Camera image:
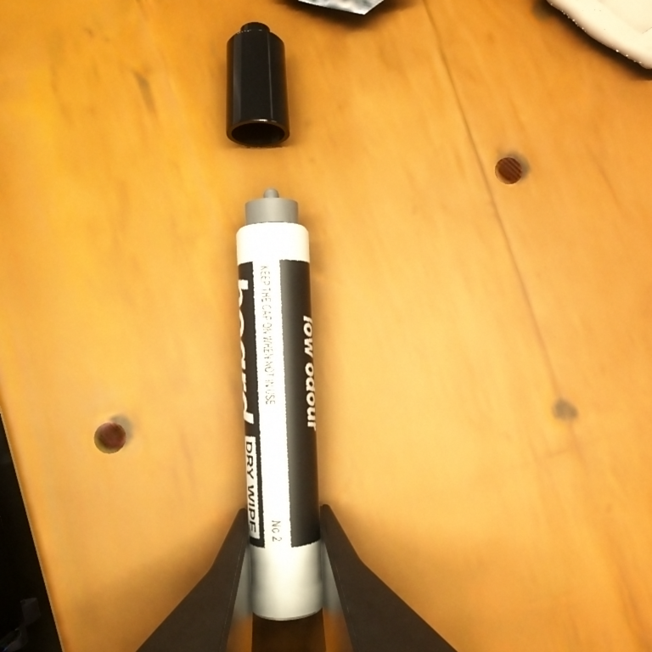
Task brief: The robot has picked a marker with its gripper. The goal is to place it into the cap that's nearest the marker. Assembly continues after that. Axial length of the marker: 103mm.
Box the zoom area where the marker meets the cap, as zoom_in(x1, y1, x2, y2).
zoom_in(70, 70, 410, 410)
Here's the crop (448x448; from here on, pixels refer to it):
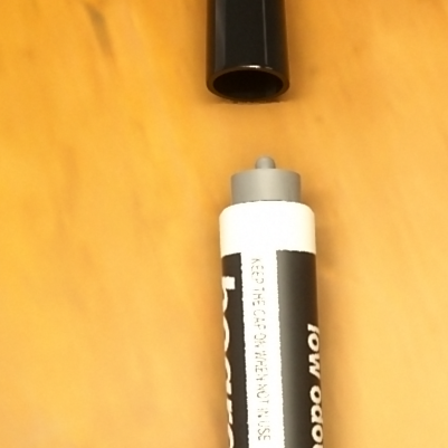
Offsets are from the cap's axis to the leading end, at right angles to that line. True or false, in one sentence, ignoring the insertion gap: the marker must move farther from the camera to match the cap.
True, it must move farther from the camera.
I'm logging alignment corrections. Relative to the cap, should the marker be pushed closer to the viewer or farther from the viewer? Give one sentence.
It should be pushed farther from the viewer.
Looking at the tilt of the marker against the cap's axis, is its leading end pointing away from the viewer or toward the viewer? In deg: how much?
3 degrees toward
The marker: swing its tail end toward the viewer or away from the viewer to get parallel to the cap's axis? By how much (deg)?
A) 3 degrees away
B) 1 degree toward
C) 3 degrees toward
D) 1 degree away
C
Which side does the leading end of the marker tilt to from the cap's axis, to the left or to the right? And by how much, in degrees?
1 degree left
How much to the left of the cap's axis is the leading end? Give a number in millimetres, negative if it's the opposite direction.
-3
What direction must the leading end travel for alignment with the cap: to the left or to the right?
Left
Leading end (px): (264, 155)
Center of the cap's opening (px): (248, 84)
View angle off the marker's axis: 74 degrees
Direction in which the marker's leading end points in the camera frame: [-0.05, -1.00, 0.07]
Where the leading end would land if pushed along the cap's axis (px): (262, 69)
